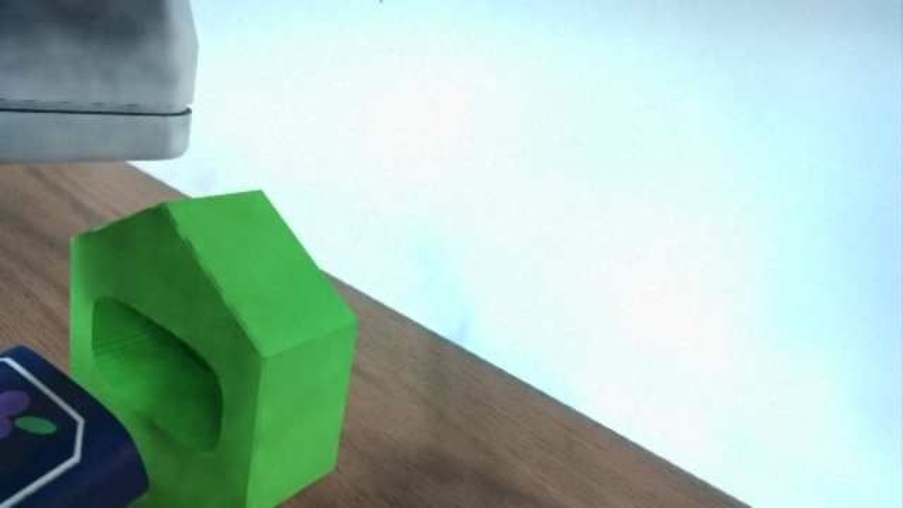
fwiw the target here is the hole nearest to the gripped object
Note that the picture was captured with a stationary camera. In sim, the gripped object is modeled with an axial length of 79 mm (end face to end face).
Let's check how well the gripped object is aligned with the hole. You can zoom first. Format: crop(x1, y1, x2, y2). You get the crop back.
crop(0, 128, 380, 508)
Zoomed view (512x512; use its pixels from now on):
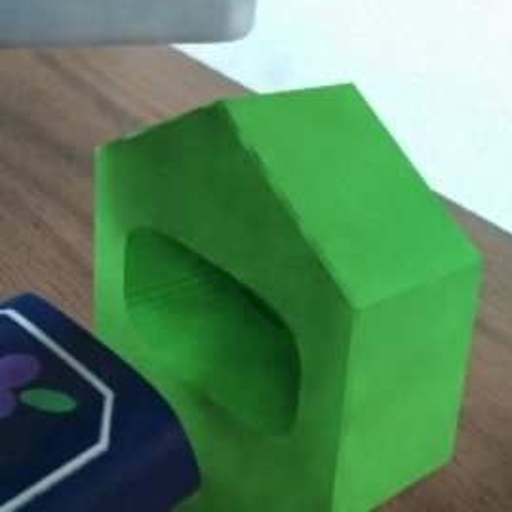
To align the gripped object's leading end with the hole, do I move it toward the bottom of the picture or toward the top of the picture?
up
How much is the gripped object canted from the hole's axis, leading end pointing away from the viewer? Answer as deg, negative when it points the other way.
-10
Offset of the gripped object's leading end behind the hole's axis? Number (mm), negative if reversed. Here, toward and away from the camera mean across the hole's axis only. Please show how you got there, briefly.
Leading end at [111, 385], hole at [204, 328]
Gap along the axis ≈ 11.8 mm
Pushed straight in, it lands at [190, 356]
Its miss has a component of 22.8 px away from the viewer
Scale that way ≈ 3.62 px/mm
Offset = 22.8 / 3.62 = 6.3 mm
=> 6.3
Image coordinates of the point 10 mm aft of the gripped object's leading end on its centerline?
[37, 430]
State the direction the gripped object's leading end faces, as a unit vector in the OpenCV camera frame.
[0.59, -0.43, 0.69]
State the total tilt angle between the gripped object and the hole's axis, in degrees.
16 degrees
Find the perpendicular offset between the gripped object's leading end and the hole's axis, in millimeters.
7.0 mm
